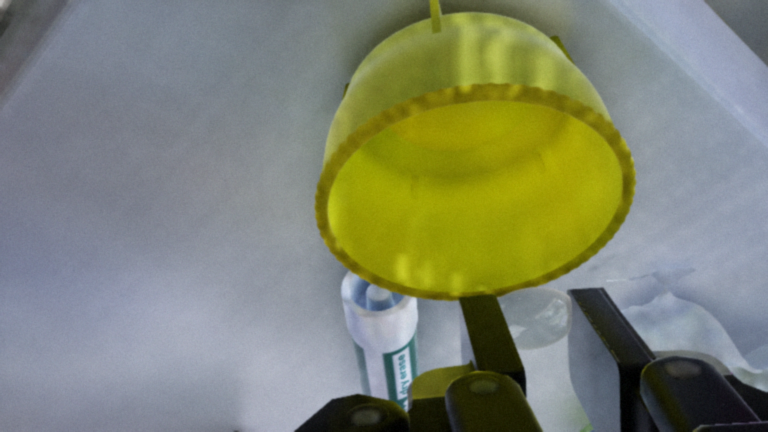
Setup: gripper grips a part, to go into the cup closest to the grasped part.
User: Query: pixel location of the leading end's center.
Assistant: (528, 307)
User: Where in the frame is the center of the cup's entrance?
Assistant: (474, 212)
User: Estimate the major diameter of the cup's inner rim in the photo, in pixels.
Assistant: 297 px
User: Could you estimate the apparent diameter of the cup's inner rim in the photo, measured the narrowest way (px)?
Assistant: 190 px
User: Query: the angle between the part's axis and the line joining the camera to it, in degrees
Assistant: 61°
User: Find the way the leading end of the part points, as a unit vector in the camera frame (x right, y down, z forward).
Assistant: [-0.06, -0.80, 0.60]
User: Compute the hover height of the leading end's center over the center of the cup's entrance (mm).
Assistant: 3.1 mm
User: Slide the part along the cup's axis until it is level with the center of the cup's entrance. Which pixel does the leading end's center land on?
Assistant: (526, 294)
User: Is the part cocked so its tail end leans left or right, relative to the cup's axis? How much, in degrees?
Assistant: right, 1°
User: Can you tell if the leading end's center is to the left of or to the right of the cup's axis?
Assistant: right
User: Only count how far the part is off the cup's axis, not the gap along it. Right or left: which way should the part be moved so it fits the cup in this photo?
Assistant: left
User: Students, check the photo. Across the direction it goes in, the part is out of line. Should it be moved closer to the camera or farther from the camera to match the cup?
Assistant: Closer
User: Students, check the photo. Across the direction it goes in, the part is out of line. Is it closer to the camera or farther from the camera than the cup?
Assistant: Farther
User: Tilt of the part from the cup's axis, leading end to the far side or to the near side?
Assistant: near side
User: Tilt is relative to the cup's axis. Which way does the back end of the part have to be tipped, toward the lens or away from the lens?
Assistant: Toward the lens
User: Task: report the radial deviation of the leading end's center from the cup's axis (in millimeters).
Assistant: 30.3 mm
